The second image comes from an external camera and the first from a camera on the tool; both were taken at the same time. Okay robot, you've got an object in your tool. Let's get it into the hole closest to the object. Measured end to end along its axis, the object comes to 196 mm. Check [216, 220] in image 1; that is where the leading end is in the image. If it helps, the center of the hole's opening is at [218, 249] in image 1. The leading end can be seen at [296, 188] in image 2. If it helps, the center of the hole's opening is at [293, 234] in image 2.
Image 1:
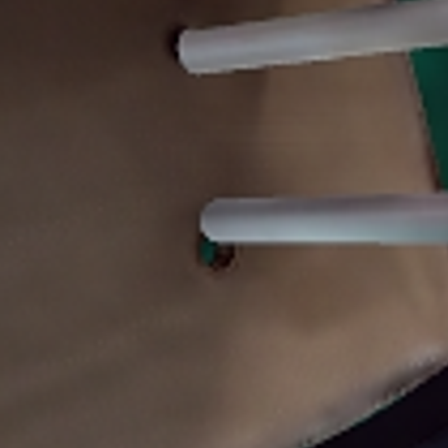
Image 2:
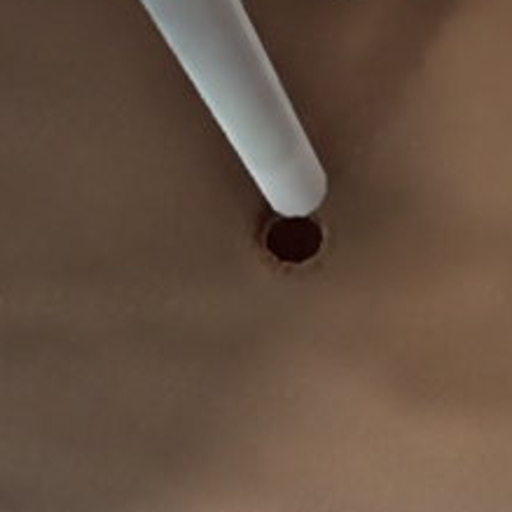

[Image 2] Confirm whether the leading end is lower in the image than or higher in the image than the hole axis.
Higher

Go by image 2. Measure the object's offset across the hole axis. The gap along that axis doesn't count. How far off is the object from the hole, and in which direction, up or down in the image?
3.4 mm up

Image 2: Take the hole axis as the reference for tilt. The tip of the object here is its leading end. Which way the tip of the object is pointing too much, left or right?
It points too much to the right.

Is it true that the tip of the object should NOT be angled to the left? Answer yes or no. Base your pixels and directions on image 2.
no
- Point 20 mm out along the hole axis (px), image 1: [324, 250]
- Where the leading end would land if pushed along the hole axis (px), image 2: [297, 190]
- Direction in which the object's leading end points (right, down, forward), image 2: [0.04, 0.27, 0.96]
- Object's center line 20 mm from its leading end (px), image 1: [302, 219]
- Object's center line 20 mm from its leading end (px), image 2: [256, 116]

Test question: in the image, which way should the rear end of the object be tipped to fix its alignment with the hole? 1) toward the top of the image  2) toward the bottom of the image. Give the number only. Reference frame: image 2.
2

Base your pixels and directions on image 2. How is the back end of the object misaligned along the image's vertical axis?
Tilted up
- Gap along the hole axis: 0.8 mm

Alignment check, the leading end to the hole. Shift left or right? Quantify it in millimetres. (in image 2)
0.2 mm left
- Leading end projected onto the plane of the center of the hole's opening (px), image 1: [212, 220]

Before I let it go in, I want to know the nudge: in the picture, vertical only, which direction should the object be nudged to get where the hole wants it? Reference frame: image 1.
Down

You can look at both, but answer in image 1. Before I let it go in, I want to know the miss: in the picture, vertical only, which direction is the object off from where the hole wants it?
Up

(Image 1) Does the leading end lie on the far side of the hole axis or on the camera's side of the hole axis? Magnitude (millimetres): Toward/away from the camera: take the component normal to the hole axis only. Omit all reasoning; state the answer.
0.8 mm to the camera's side

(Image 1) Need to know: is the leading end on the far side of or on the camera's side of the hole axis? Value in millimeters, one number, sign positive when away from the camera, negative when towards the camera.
-0.8
